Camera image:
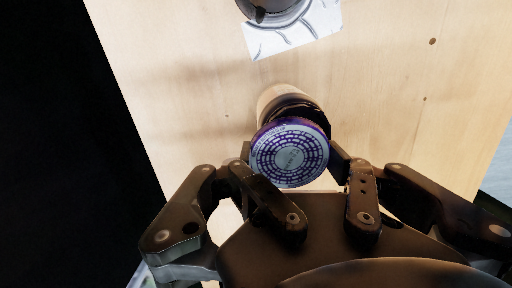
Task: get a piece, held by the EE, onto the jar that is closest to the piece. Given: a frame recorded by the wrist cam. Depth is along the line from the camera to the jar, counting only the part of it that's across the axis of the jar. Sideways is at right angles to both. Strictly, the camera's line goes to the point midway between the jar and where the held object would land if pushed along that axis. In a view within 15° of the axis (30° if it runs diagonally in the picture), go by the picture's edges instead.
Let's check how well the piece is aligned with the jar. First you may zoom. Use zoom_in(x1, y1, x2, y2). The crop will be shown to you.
zoom_in(200, 60, 340, 200)
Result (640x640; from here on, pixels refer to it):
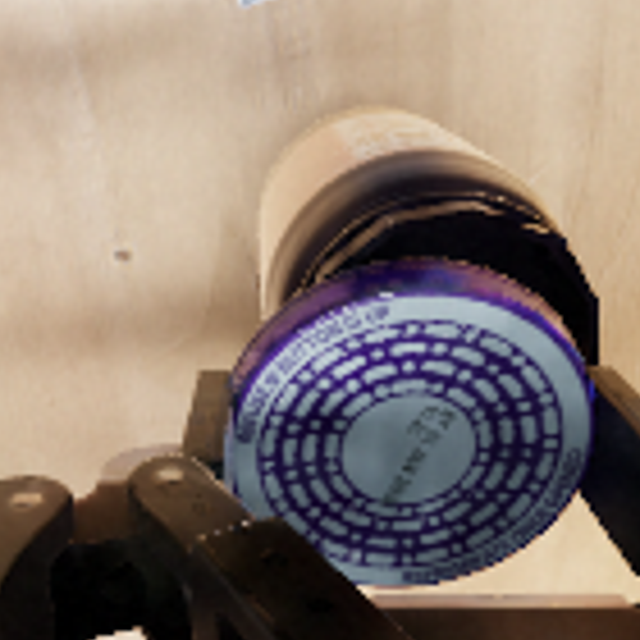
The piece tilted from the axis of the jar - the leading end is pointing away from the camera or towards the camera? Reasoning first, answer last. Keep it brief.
If it were straight, the piece would be seen about 29° from end-on
It's seen about 36° from end-on
Its tail end leans 36 - 29 = 7° away from the camera, so its leading end points towards the camera
So: towards
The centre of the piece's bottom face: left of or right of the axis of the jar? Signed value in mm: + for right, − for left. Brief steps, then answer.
Leading end at (401, 425), jar at (448, 362)
Gap along the axis ≈ 11.7 mm
Pushed straight on, it lands at (391, 398)
Its miss has a component of 66.5 px left
Scale that way ≈ 5.18 px/mm
Offset = 66.5 / 5.18 = 12.8 mm
So: -12.8
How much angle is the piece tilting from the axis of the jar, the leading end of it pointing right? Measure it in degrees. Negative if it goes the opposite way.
3
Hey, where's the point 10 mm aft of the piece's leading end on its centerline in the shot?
(409, 457)
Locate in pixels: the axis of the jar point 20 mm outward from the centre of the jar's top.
(472, 406)
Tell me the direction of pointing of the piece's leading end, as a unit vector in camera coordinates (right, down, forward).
[0.00, -0.52, 0.85]
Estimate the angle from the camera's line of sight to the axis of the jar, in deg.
26 degrees
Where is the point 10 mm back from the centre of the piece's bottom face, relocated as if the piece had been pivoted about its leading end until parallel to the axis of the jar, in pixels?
(410, 451)
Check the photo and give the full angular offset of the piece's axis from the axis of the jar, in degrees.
7 degrees
